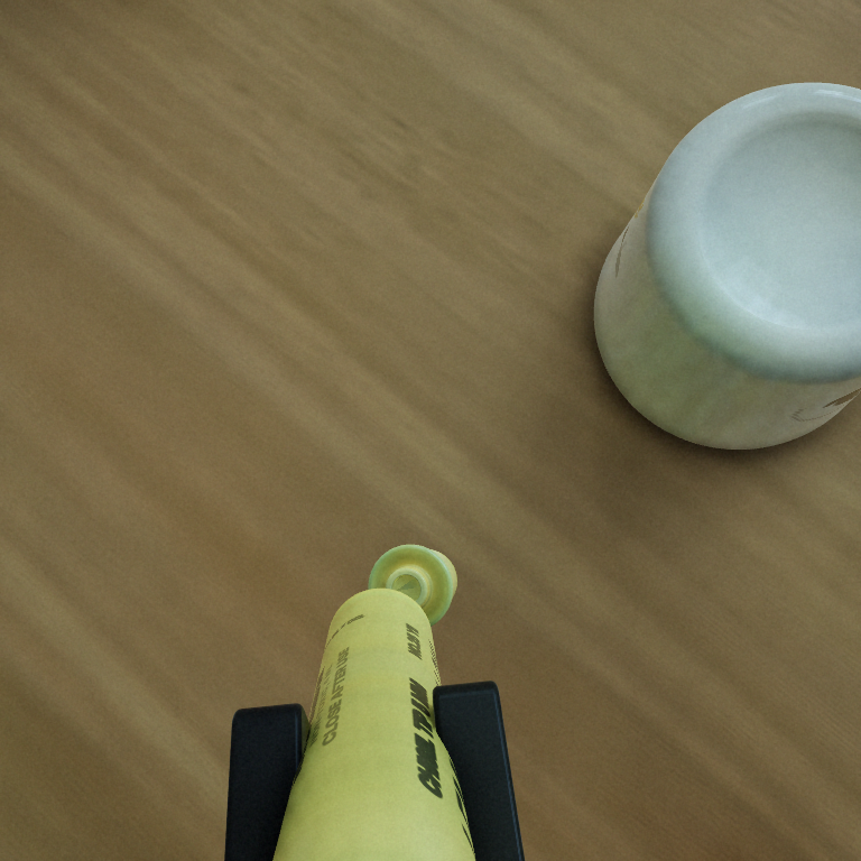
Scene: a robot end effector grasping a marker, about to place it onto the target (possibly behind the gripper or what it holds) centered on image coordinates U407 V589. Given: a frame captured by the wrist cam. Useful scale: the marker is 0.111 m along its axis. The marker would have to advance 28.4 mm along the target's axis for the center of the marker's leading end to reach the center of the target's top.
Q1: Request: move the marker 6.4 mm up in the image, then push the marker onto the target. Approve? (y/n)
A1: No. Tilt the marker's rear end 11 degrees left and 7 degrees up in the image, pivoting on its leading end. Then make that move, and guide it straight on.
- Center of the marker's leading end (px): [380, 637]
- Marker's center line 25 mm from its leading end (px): [379, 680]
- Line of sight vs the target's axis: 11 degrees
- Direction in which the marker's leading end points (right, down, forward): [-0.05, 0.00, 1.00]
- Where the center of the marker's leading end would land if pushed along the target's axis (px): [407, 620]
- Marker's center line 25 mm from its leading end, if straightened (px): [346, 660]
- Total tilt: 13 degrees
